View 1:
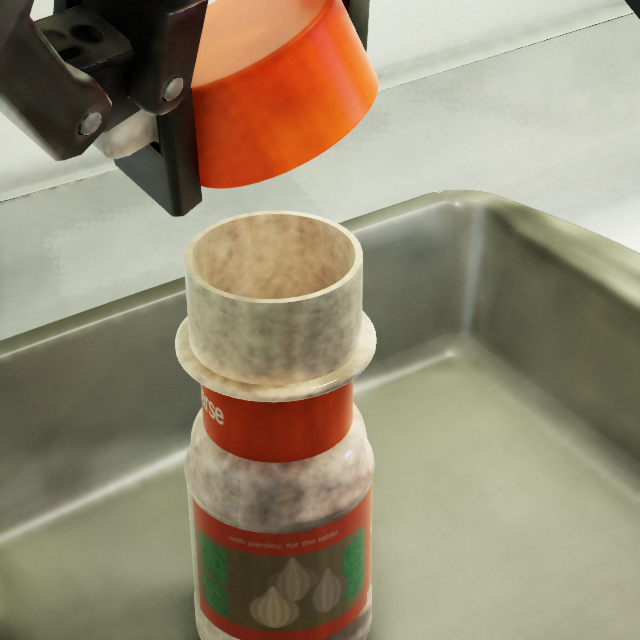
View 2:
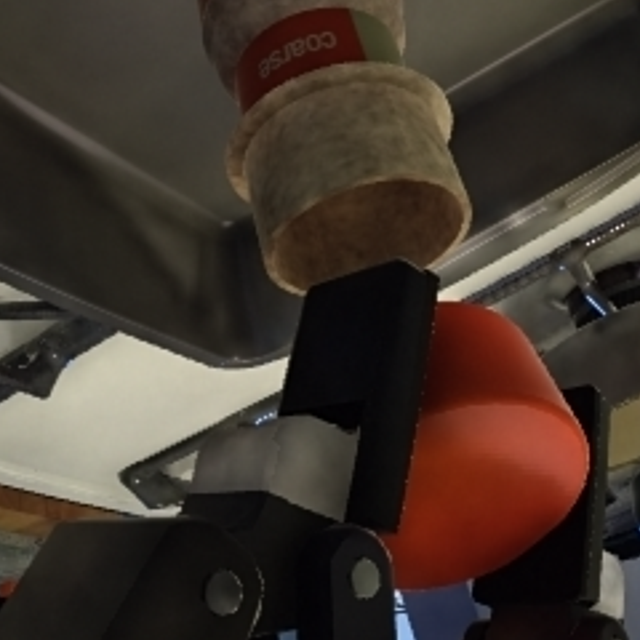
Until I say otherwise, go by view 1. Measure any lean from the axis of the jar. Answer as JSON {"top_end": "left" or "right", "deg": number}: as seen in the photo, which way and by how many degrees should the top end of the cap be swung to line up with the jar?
{"top_end": "right", "deg": 24}
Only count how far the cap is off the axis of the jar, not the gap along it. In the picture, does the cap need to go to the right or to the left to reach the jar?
It needs to go to the left.
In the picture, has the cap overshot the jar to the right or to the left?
It has overshot to the right.
